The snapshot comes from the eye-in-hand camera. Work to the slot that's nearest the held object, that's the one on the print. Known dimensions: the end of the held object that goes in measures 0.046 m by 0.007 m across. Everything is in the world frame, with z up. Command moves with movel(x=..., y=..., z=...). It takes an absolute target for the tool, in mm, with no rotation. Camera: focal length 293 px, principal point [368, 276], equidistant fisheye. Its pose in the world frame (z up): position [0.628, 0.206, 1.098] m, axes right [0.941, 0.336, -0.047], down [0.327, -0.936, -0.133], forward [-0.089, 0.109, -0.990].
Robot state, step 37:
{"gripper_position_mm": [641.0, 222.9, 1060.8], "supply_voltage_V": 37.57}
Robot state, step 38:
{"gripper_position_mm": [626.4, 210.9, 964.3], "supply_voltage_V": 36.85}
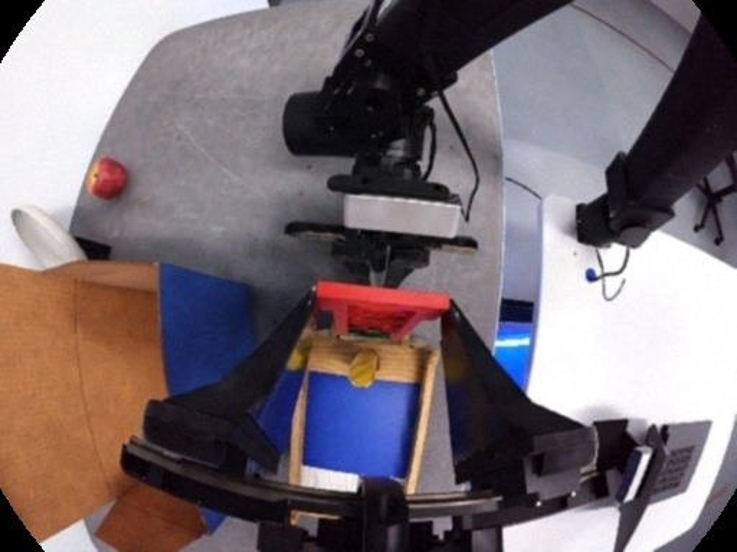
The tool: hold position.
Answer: movel(x=626.4, y=210.9, z=964.3)

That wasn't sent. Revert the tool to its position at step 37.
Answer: movel(x=641.0, y=222.9, z=1060.8)
